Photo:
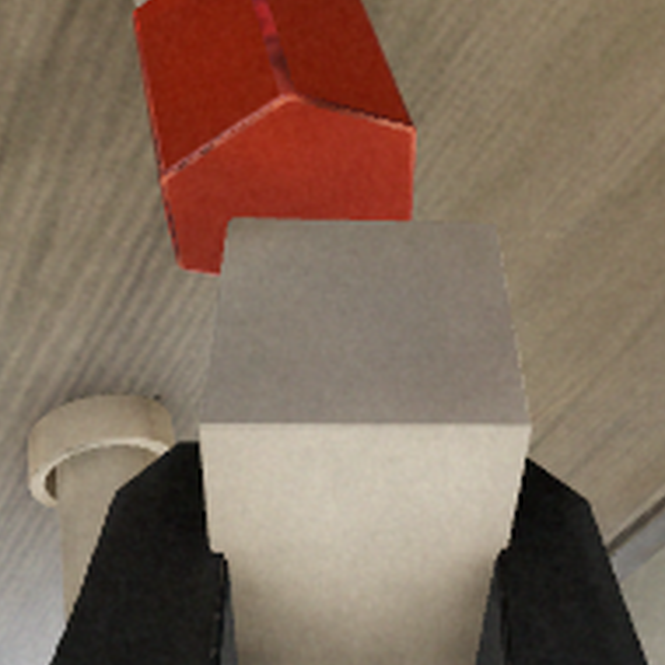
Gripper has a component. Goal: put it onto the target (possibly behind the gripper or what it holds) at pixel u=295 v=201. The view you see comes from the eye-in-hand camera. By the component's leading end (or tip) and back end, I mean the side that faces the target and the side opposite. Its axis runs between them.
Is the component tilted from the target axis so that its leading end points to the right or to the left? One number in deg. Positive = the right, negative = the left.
12
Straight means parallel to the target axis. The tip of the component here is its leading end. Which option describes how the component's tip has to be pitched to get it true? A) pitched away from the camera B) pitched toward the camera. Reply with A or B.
B
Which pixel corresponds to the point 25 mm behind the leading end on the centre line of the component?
(356, 588)
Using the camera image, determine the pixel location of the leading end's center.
(355, 409)
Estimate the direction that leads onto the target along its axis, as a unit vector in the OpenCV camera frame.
[-0.28, -0.71, 0.65]
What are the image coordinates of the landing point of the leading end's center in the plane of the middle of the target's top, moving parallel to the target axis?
(293, 191)
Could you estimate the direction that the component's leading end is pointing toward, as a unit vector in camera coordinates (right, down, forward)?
[-0.05, -0.59, 0.80]
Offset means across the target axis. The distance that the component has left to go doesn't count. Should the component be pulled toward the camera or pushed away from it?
pushed
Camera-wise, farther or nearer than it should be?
Nearer
